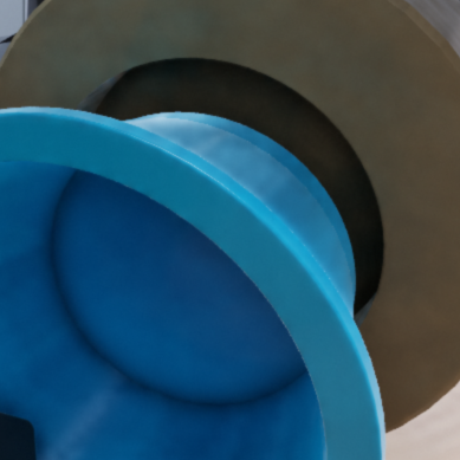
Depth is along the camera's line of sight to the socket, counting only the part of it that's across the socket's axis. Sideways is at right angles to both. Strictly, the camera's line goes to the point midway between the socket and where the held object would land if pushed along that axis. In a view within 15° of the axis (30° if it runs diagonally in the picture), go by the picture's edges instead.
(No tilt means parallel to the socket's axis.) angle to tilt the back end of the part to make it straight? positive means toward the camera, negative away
-3°
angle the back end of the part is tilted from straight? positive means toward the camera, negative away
+3°
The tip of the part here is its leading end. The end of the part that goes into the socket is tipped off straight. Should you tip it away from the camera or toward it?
toward
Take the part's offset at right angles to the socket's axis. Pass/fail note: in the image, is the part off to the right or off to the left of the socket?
Off to the right
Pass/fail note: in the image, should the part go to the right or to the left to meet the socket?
To the left
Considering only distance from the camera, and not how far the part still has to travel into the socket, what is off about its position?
It is too far from the camera
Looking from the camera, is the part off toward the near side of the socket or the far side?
Far side
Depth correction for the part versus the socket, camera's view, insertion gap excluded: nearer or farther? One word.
nearer
